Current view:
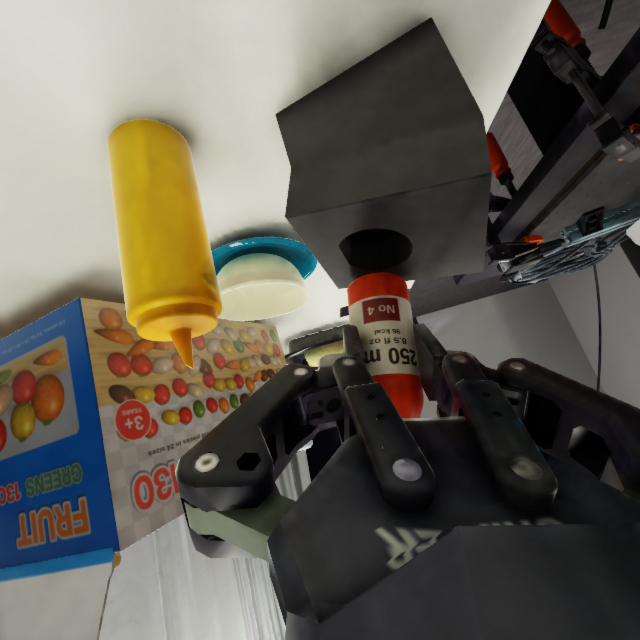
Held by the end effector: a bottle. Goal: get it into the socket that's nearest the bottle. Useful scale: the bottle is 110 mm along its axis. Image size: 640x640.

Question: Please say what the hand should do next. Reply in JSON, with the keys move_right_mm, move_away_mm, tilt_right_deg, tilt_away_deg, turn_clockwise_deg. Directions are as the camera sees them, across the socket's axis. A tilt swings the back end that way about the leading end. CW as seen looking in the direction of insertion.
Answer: {"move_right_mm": -0.8, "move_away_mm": -24.1, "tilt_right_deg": -6, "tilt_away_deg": 1, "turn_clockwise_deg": 0}
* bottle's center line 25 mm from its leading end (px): (380, 327)
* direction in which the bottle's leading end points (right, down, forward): [-0.04, -0.92, 0.40]
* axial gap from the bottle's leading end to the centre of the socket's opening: 6 mm
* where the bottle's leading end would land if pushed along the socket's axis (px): (375, 275)
